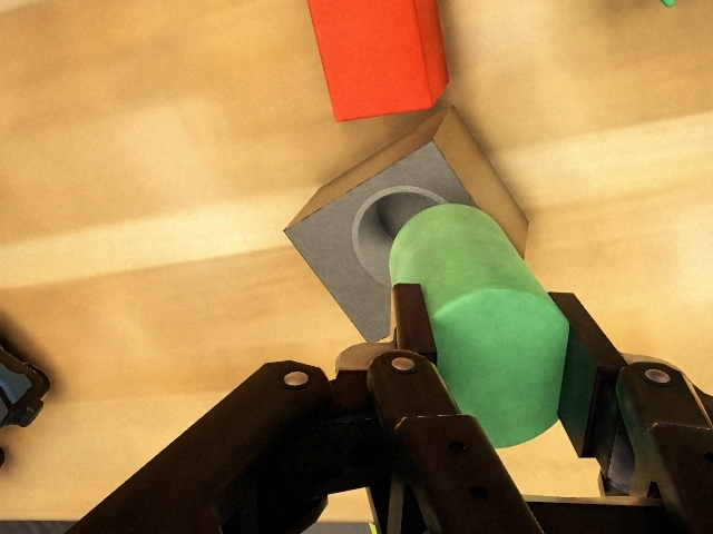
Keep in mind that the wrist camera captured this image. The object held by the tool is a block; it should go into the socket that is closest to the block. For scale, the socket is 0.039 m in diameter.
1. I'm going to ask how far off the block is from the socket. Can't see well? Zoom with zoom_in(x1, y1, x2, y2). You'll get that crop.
zoom_in(210, 0, 640, 430)
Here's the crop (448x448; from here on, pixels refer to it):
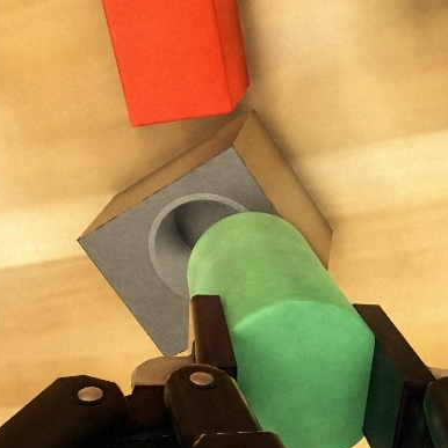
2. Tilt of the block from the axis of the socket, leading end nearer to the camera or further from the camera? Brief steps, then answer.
Leading end at x=250, y=272
50 mm back along its center line: x=276, y=340
If it were straight, that would be at x=219, y=363
The difference has a component of 38.0 px nearer to the camera
At about 3.43 px/mm, that's 38.0 / 3.43 = 11.1 mm
Its tail end leans asin(11.1 / 50) = 13° that way, so its leading end points further from the camera
=> Further
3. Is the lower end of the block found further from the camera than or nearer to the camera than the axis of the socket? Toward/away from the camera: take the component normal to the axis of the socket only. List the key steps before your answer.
Leading end at x=250, y=272, socket at x=207, y=251
Gap along the axis ≈ 33.0 mm
Pushed straight in, it lands at x=264, y=228
Its miss has a component of 41.9 px nearer to the camera
Scale that way ≈ 2.58 px/mm
Offset = 41.9 / 2.58 = 16.2 mm
=> Nearer
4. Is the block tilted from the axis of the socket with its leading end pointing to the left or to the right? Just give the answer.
Left
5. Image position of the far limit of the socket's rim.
x=190, y=294
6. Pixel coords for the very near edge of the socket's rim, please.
x=225, y=203
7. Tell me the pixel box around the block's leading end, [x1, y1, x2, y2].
[187, 211, 312, 329]
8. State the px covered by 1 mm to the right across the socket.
2.8
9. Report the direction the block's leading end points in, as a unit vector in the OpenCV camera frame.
[0.00, -0.33, 0.94]
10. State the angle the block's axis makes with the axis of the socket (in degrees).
18°
